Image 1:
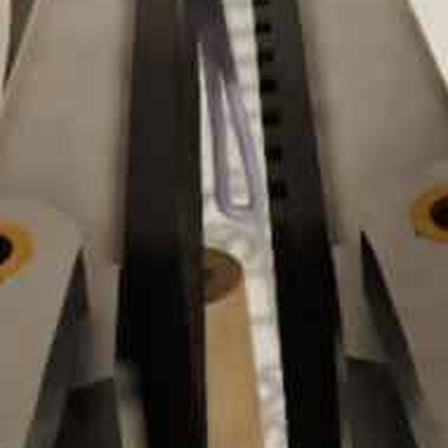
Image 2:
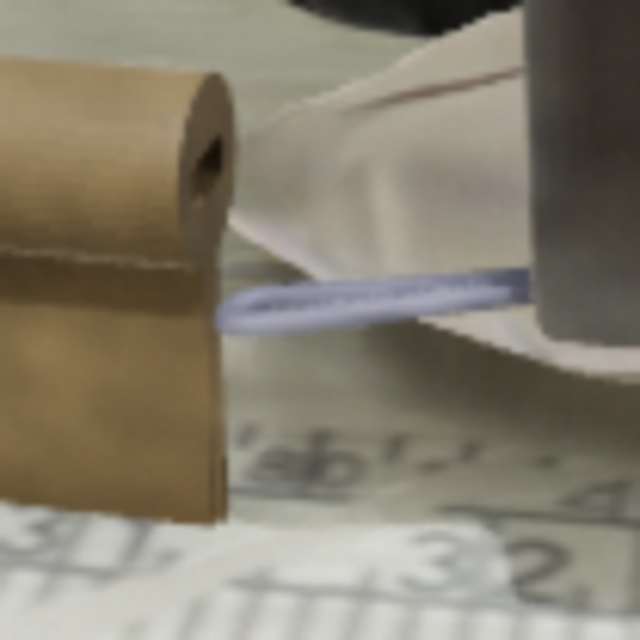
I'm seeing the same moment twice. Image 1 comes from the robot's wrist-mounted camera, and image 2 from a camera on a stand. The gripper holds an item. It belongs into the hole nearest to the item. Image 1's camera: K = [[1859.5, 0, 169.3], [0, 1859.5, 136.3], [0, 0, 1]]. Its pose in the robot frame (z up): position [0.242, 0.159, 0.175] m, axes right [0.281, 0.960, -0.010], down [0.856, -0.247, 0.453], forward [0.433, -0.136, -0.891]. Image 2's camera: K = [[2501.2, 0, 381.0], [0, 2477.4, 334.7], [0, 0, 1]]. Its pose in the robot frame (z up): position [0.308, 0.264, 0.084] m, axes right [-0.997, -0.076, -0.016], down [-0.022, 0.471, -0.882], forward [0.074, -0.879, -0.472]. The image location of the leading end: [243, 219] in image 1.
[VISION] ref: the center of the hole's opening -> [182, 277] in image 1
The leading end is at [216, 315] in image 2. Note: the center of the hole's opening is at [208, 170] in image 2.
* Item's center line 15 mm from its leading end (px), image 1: [227, 96]
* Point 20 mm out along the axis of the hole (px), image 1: [156, 86]
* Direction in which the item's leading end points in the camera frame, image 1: [0.13, 0.78, 0.61]
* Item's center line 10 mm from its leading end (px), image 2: [383, 301]
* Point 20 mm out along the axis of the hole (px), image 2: [548, 200]
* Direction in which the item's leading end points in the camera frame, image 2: [-0.95, 0.08, 0.30]
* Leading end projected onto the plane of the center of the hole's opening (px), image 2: [181, 311]
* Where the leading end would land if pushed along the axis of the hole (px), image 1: [246, 237]

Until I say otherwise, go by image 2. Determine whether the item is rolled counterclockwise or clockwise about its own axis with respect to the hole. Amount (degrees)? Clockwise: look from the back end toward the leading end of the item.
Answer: 0°

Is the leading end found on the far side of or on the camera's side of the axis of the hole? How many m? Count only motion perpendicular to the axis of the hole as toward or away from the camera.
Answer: 0.0027 m to the camera's side

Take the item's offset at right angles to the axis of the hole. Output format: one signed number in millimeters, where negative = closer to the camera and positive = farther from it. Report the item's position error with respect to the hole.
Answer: -2.7

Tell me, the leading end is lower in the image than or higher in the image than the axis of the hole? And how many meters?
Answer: 0.0083 m lower
